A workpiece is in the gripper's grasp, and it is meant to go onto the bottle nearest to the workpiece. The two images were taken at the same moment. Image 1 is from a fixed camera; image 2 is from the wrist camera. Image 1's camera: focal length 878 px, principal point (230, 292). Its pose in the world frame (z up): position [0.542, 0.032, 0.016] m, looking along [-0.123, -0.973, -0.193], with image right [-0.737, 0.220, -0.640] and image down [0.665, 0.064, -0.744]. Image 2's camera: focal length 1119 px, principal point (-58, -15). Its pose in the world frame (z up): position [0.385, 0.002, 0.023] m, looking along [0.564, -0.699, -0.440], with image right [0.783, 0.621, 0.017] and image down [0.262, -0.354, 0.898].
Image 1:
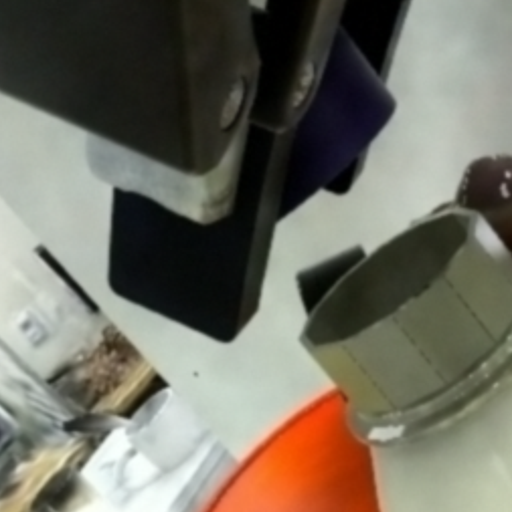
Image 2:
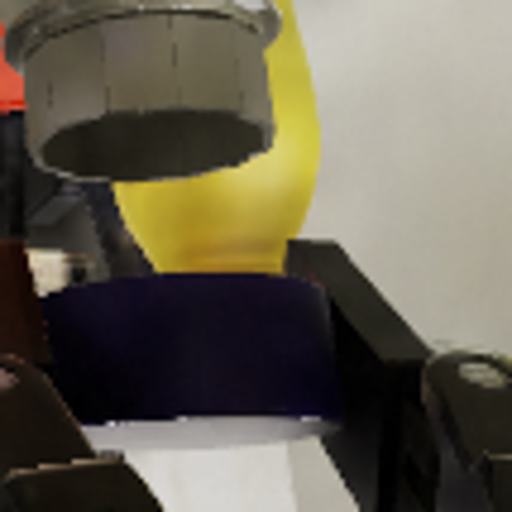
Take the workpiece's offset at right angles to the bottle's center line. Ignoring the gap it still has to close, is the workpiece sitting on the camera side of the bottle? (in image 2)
No
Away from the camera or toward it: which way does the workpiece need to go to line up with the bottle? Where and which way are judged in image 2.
toward
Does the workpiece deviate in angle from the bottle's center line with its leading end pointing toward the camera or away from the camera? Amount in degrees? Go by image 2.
1.7 degrees away
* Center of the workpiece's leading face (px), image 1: (292, 184)
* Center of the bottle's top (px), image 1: (384, 277)
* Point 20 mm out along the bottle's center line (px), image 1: (307, 182)
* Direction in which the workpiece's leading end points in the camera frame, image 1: [0.62, 0.76, 0.21]
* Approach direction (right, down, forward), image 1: [0.64, 0.74, 0.19]
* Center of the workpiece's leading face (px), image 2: (169, 303)
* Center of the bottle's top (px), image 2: (150, 148)
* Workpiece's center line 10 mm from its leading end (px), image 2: (177, 380)
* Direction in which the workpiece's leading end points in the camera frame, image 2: [-0.01, -0.89, 0.47]
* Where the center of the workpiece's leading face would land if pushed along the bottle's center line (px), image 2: (153, 152)
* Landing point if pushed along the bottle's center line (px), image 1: (374, 284)
